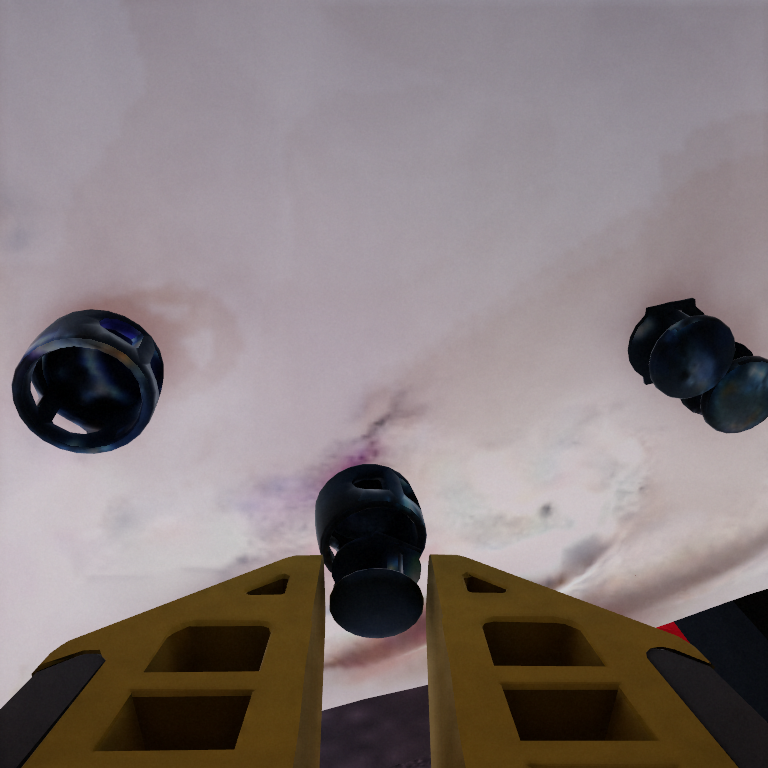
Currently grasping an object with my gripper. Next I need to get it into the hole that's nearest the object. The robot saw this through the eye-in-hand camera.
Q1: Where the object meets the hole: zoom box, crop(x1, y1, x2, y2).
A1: crop(290, 490, 470, 670)
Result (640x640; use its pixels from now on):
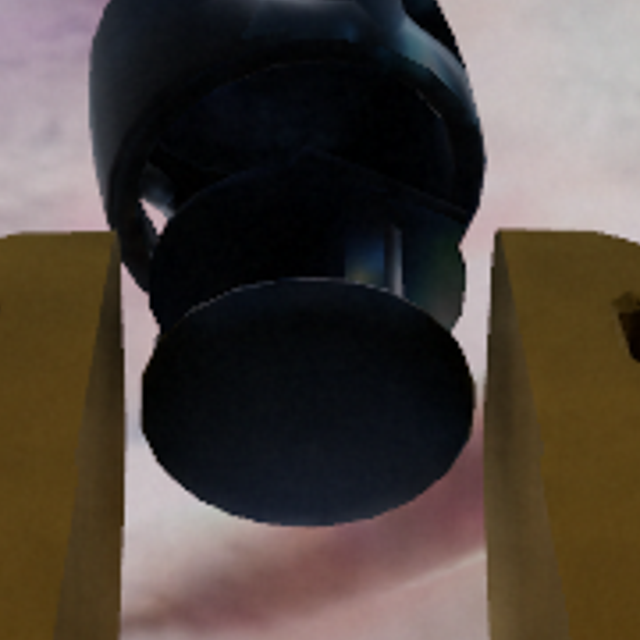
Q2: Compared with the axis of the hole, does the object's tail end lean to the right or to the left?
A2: Left
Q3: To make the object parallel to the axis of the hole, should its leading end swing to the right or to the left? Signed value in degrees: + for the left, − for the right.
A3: +10
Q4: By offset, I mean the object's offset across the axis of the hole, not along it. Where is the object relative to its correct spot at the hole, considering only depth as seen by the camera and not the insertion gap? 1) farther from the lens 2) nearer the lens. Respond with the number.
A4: 1
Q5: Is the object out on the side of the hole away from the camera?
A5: Yes
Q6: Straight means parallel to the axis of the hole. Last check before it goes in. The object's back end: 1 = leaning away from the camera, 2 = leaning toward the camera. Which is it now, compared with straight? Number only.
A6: 1
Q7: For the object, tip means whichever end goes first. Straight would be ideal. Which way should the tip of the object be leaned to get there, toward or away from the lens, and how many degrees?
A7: Away from the lens, 4°
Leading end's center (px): (307, 273)
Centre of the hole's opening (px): (300, 197)
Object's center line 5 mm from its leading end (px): (307, 369)
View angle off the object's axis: 47°
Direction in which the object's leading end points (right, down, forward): [-0.01, -0.52, 0.85]
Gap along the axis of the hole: 1.7 mm
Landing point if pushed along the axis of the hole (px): (300, 245)
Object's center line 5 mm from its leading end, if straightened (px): (326, 359)
